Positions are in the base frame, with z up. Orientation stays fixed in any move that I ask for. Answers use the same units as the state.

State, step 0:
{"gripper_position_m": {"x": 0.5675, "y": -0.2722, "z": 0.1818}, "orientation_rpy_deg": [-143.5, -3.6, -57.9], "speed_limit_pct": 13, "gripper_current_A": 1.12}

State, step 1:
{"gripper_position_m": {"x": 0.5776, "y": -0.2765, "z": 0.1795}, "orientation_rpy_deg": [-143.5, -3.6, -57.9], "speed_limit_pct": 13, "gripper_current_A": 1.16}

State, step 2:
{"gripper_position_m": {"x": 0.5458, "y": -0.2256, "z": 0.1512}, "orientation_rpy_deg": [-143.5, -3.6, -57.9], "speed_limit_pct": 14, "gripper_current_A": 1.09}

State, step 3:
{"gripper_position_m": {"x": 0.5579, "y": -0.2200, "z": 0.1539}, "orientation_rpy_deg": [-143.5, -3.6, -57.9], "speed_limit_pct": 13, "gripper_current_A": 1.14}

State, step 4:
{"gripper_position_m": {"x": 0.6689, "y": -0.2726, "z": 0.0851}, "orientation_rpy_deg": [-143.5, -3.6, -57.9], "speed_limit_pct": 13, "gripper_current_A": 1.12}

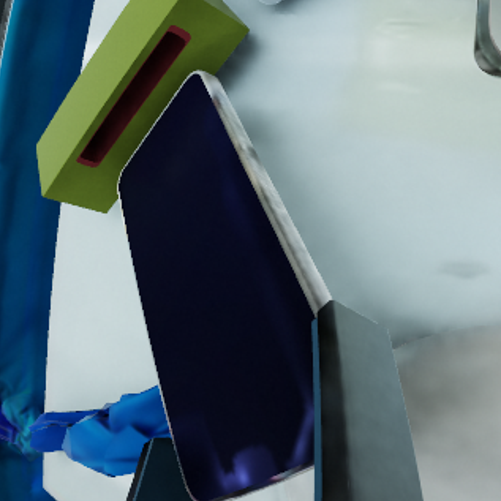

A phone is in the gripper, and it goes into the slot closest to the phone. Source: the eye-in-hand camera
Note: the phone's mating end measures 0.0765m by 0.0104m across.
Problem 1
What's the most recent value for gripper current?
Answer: 1.12 A
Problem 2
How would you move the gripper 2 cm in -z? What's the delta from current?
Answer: {"x": 0.0000, "y": 0.0000, "z": -0.0200}
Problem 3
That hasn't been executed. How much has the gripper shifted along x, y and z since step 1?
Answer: {"x": 0.0913, "y": 0.0039, "z": -0.0944}
